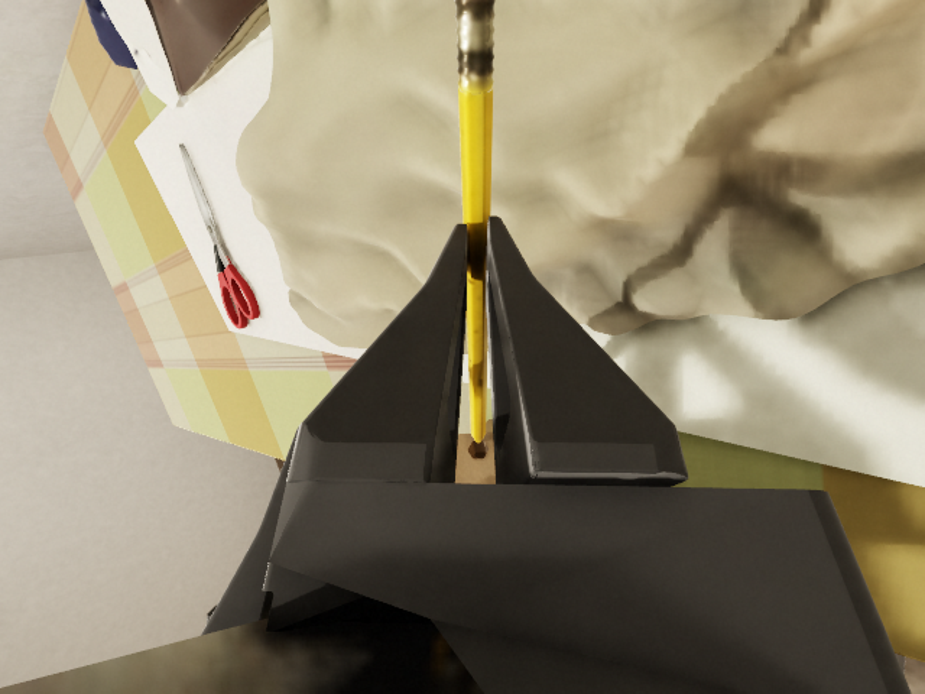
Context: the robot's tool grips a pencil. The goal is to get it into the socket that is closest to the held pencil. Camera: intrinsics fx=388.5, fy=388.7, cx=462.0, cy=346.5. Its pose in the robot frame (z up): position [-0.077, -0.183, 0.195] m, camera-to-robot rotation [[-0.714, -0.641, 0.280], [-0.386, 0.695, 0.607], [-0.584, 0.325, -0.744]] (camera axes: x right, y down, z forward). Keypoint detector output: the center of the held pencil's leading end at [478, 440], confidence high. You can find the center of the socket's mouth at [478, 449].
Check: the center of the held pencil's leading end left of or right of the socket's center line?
right
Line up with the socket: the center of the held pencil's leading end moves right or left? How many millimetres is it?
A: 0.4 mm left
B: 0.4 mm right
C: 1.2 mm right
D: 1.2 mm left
D
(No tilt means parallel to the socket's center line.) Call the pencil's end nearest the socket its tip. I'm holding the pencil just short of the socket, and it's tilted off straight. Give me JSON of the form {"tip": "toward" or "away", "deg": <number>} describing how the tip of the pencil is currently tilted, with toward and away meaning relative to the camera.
{"tip": "away", "deg": 2}
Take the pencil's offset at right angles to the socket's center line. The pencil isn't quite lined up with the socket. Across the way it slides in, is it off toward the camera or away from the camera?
away
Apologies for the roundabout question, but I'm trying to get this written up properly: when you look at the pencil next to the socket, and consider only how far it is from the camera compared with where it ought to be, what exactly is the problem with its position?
It's too far from the camera
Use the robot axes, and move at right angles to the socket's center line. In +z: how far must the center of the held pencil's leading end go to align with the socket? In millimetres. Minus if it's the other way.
3.6
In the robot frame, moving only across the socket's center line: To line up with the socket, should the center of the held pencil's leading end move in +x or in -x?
-x
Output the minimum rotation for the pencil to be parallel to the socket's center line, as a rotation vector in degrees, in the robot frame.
[-4, 1, 5]
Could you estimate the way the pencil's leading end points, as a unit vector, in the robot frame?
[-0.24, 0.90, -0.36]
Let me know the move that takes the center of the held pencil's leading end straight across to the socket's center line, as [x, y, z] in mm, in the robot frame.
[-2.9, 0.7, 3.6]
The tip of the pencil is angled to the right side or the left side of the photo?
It is angled to the left side.
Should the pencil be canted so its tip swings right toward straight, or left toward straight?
Right
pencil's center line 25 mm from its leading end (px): [478, 415]
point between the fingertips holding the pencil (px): [477, 236]
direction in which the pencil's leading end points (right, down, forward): [0.04, 0.66, 0.75]
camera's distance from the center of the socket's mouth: 21.1 cm
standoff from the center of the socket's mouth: 0.9 mm
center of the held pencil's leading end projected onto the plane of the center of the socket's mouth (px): [478, 441]
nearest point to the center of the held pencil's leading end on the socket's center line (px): [478, 448]
